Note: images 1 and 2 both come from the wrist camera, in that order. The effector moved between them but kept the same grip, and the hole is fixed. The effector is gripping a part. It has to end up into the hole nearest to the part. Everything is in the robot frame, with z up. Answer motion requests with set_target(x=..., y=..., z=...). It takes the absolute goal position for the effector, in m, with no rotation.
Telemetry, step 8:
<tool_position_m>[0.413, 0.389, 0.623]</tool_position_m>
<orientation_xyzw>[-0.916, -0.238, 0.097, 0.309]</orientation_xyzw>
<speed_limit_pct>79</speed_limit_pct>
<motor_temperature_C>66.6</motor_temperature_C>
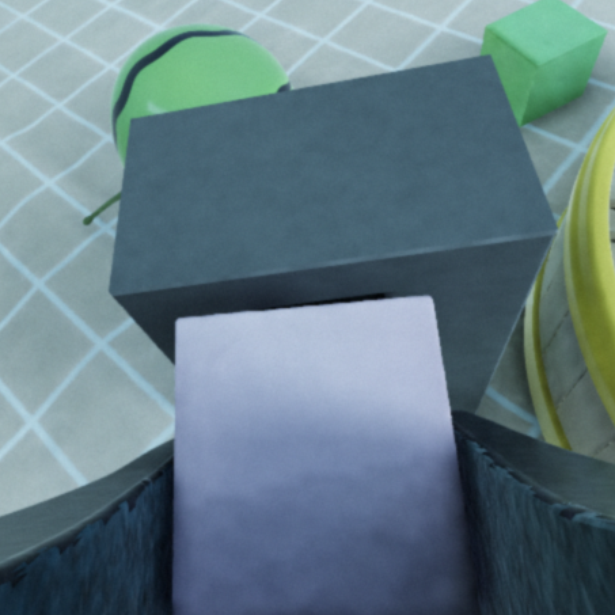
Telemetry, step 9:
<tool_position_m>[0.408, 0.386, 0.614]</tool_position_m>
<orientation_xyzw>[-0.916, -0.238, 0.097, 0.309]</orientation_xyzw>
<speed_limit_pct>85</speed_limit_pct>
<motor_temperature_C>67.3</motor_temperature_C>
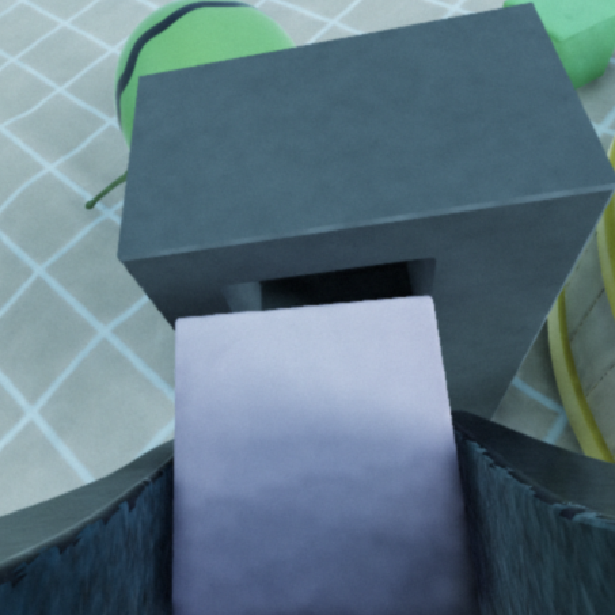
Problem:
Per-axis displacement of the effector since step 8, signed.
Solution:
[-0.005, -0.003, -0.009]

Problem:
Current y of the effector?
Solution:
0.386 m
